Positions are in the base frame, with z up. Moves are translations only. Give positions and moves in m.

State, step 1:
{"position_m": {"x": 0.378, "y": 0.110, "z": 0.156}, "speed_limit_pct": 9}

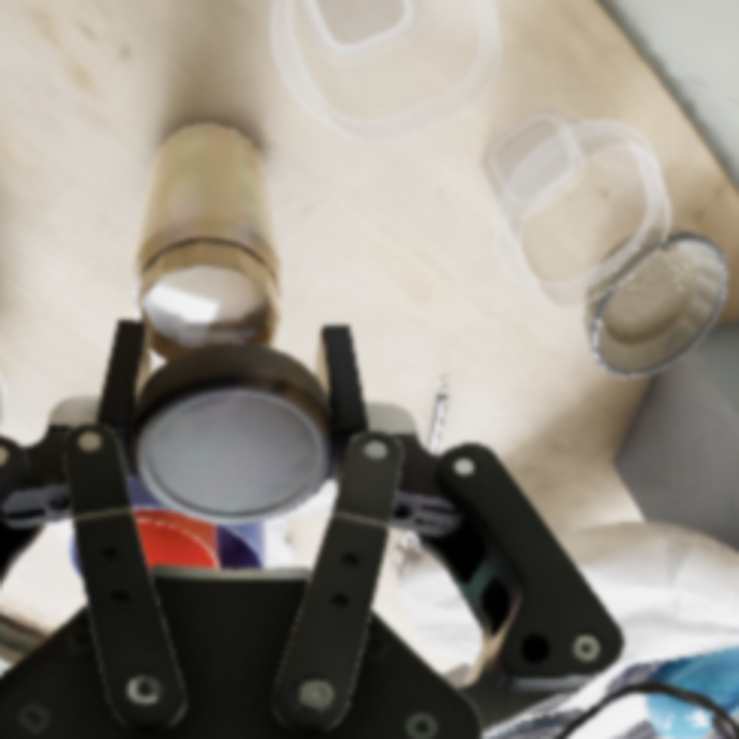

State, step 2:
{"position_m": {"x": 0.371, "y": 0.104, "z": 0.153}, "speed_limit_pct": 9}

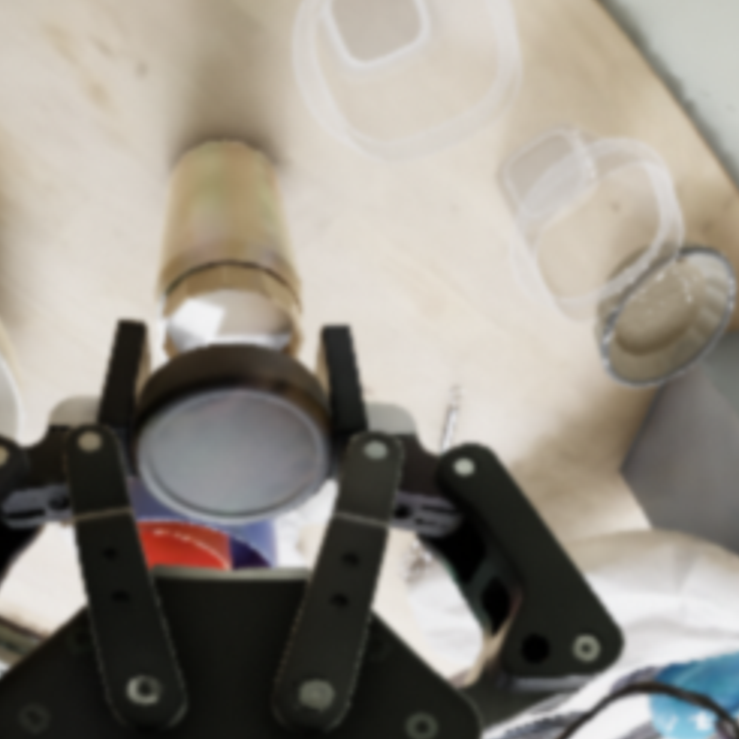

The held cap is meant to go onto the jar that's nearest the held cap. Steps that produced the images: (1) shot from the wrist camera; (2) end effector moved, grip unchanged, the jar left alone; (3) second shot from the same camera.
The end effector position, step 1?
{"x": 0.378, "y": 0.110, "z": 0.156}
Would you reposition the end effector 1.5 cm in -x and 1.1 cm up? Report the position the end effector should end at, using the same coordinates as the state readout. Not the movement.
{"x": 0.356, "y": 0.104, "z": 0.164}
